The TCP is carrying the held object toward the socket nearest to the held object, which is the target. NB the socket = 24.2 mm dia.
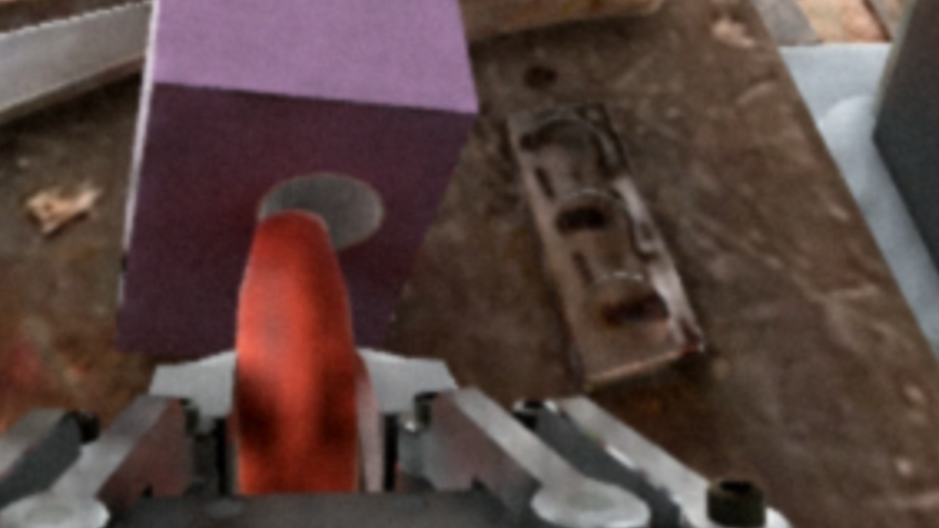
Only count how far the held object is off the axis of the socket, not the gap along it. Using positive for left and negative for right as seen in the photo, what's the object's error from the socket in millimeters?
+5.9 mm

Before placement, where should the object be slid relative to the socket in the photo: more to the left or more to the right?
It should be slid more to the right.

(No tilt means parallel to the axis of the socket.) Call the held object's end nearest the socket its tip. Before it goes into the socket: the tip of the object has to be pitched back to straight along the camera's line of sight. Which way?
Away from the lens
